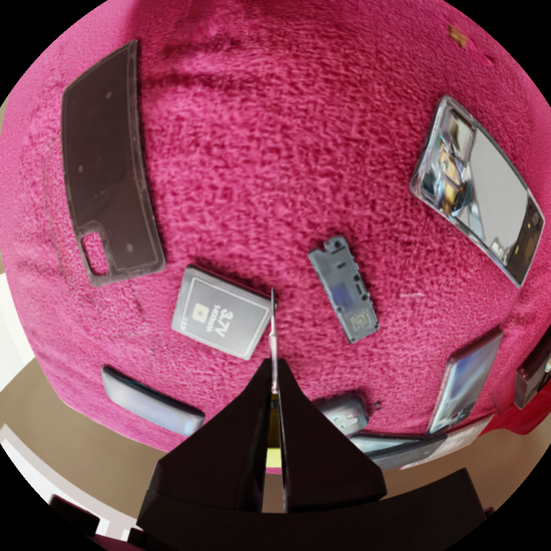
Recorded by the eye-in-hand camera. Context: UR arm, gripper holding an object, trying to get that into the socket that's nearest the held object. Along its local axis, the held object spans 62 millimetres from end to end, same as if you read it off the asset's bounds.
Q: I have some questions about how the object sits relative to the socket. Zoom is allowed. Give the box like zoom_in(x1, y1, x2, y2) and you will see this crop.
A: zoom_in(220, 330, 320, 430)
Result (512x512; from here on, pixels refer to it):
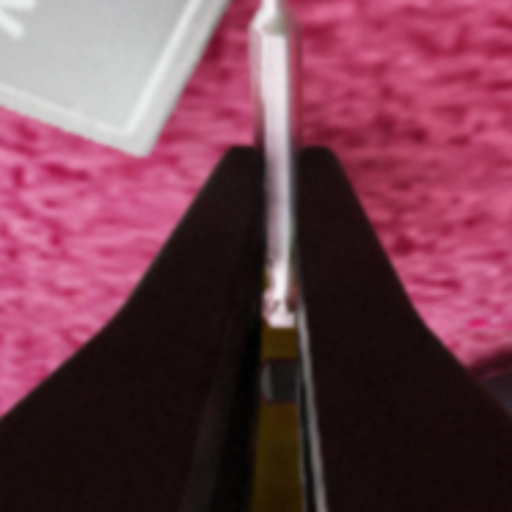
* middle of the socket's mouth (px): (282, 380)
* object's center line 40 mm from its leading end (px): (273, 19)
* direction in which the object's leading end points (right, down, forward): [0.02, 0.93, 0.36]
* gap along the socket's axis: 8.6 mm
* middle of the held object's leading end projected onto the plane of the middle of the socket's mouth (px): (284, 362)
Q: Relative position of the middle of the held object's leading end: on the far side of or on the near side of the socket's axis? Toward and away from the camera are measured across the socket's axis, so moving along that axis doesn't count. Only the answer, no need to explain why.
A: far side
